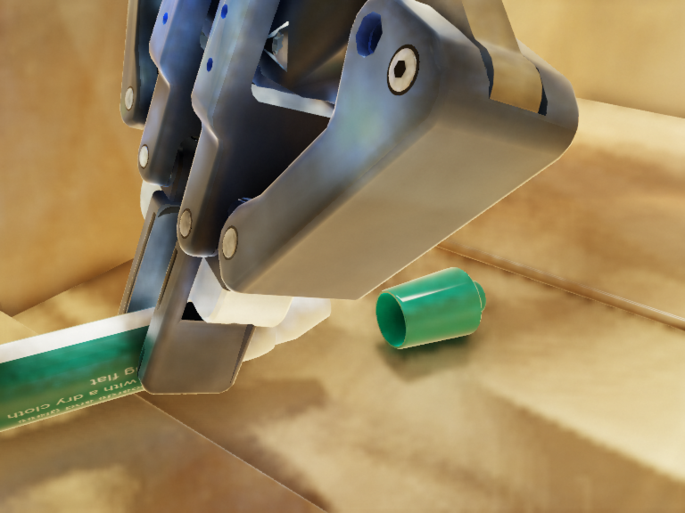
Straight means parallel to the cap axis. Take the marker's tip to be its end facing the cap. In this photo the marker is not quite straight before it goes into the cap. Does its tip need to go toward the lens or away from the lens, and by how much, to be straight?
Away from the lens, 2.4°
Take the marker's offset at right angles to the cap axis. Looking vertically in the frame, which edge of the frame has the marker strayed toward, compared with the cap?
The top edge
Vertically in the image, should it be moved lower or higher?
Lower
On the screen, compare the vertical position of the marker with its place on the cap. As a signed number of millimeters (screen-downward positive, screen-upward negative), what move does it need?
+9 mm
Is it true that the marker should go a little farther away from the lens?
Yes
